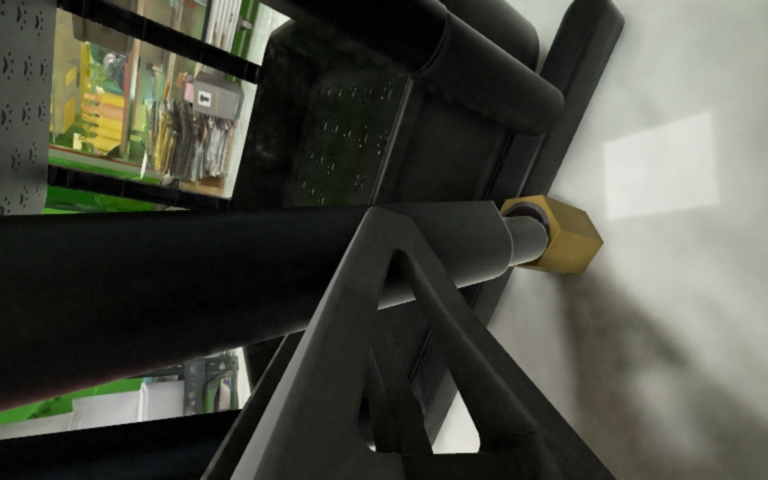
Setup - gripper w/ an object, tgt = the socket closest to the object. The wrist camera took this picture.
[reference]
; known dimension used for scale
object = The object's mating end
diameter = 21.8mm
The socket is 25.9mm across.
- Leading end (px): (525, 238)
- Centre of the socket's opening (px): (520, 230)
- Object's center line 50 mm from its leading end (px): (456, 249)
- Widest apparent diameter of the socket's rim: 51 px
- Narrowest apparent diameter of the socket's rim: 44 px
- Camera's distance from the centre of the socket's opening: 18.4 cm
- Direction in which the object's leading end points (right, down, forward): [0.79, -0.09, 0.60]
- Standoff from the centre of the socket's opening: 8.8 mm
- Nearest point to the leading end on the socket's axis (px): (509, 228)
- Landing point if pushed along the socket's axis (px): (536, 241)
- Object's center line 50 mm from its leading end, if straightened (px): (451, 219)
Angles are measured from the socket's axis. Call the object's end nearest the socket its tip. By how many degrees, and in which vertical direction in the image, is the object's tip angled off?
12° up
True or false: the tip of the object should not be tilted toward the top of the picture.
True
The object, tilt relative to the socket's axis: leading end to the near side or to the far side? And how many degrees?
Far side, 7°
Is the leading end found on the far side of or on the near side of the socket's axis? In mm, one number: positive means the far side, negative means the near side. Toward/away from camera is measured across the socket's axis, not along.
-10.3
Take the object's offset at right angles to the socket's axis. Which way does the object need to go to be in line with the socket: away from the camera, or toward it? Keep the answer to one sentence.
It needs to go away from the camera.
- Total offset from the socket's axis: 10.7 mm
